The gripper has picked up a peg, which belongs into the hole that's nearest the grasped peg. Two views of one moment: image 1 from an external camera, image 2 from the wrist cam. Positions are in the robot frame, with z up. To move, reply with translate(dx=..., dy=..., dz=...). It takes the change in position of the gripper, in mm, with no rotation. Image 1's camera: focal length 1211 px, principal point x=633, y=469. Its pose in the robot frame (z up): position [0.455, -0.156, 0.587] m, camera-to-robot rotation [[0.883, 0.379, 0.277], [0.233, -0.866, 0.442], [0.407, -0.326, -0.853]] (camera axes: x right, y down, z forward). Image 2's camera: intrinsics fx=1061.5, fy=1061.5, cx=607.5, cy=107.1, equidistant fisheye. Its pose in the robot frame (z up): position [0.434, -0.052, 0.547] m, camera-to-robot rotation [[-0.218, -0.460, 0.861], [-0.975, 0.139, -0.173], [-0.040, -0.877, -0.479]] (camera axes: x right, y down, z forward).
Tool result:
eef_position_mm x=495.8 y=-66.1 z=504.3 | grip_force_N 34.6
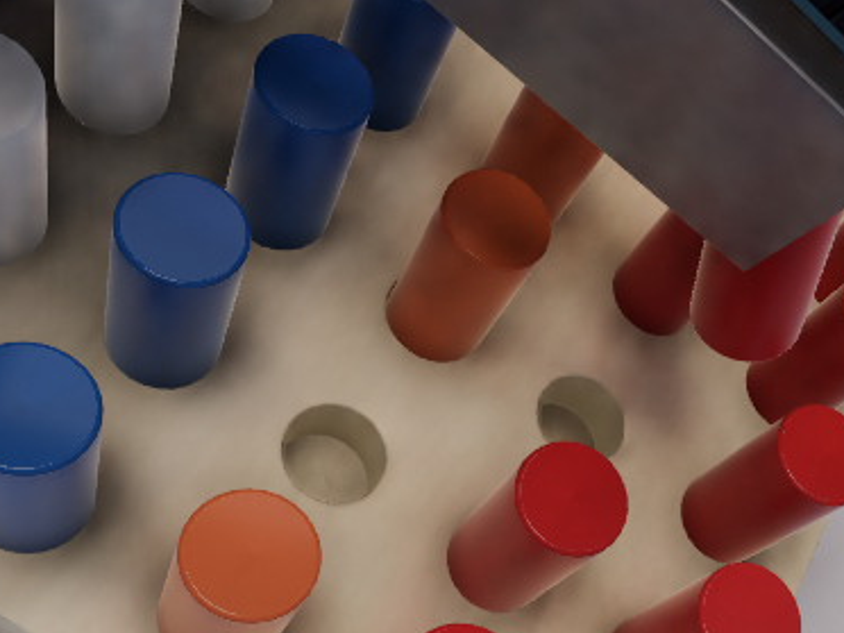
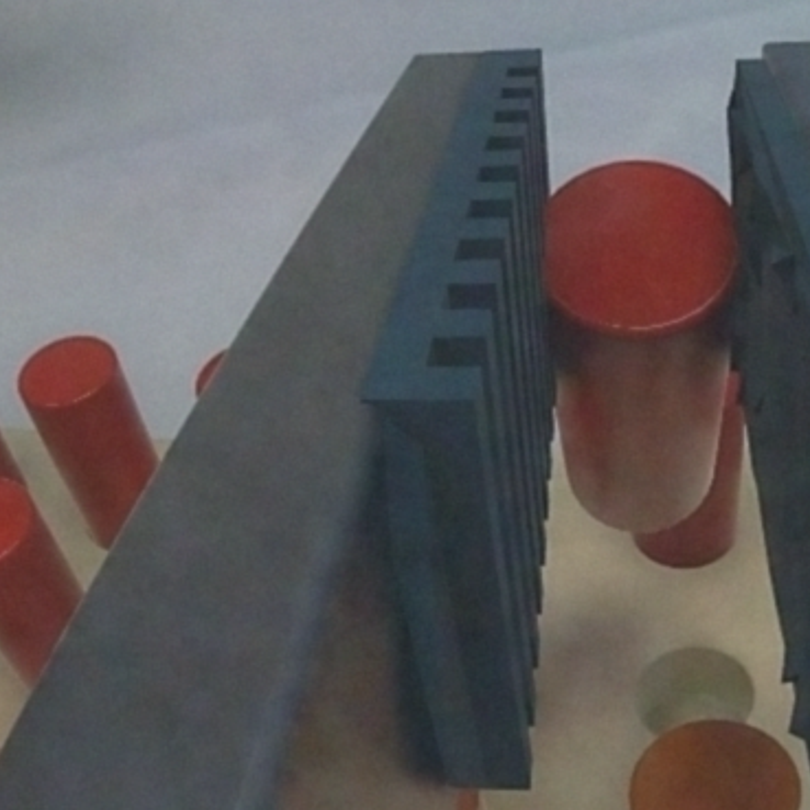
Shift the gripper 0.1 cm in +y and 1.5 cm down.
translate(dx=0.0, dy=1.0, dz=-15.0)
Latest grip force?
34.6 N
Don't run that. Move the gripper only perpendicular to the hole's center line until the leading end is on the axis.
translate(dx=-7.7, dy=-4.0, dz=0.0)
